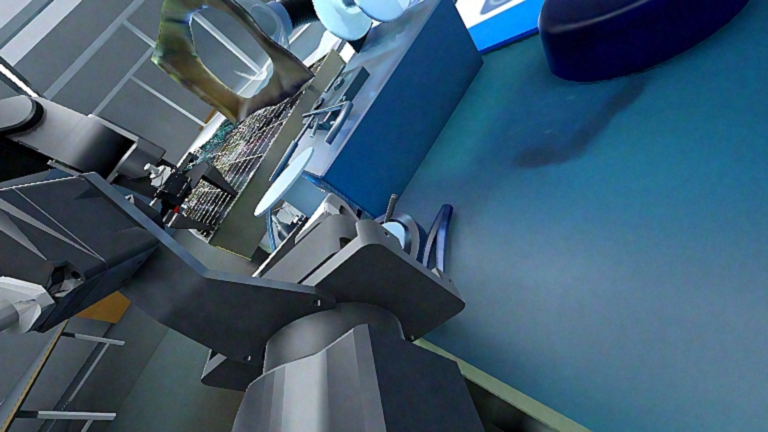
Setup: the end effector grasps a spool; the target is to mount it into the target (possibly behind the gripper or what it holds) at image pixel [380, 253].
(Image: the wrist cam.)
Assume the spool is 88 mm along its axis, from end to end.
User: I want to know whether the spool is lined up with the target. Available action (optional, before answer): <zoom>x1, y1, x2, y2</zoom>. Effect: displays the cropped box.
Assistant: <zoom>240, 130, 500, 390</zoom>
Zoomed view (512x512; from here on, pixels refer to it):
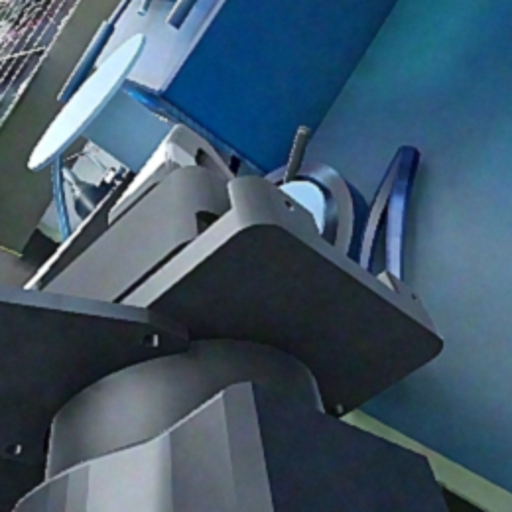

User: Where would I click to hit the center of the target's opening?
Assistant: (275, 242)

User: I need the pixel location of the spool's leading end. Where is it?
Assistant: (271, 240)

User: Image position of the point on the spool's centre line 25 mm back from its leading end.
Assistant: (226, 205)

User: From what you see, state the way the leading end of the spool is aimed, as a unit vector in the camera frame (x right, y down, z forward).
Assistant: [0.67, 0.58, 0.46]

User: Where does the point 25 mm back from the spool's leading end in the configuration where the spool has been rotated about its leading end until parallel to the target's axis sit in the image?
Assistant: (227, 213)

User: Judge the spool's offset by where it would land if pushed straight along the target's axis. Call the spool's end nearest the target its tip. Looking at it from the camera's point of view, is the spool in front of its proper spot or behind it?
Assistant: front

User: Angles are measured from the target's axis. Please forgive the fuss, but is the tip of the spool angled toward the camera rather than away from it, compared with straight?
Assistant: Yes

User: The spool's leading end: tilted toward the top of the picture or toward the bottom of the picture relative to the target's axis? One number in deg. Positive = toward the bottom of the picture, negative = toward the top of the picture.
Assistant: 5

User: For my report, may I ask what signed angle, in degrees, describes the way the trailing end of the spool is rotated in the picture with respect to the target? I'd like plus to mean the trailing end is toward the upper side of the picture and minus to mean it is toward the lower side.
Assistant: +5°
